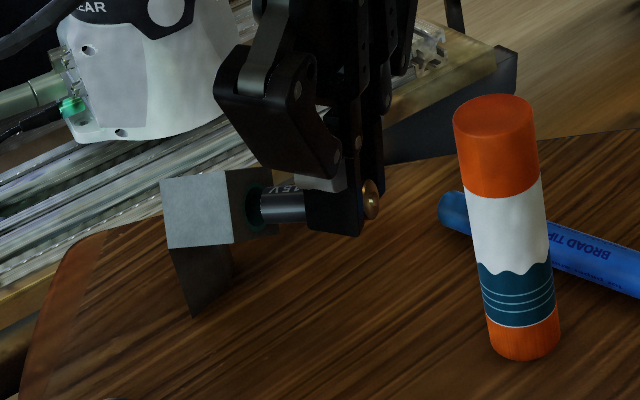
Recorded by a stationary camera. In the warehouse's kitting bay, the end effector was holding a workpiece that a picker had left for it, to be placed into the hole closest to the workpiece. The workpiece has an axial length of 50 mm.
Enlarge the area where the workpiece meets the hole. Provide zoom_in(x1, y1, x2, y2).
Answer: zoom_in(190, 130, 360, 300)
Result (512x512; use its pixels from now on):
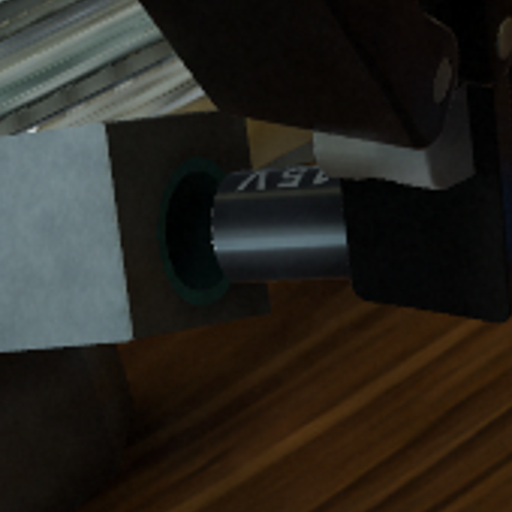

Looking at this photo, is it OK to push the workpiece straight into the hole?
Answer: No. Tilt the workpiece's tail end 2° toward the top of the picture and 9° toward the viewer, pivoting on its leading end. Then push it straight in.

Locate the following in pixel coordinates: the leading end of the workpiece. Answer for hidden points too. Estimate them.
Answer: (233, 226)

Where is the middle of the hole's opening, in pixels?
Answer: (199, 231)

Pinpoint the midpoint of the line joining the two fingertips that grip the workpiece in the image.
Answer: (471, 245)

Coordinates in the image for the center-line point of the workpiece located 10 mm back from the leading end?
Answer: (295, 222)

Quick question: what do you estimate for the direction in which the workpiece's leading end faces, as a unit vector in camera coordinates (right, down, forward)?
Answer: [-0.86, 0.06, 0.51]

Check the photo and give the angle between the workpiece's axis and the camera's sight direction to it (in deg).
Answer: 57

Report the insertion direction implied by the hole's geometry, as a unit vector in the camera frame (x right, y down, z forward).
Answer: [-0.77, 0.08, 0.64]

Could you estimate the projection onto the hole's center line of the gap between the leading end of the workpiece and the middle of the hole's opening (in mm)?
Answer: 6.4

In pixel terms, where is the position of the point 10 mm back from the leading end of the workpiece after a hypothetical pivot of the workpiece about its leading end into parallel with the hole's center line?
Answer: (288, 220)

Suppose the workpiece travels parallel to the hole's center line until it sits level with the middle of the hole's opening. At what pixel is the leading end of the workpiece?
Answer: (197, 230)
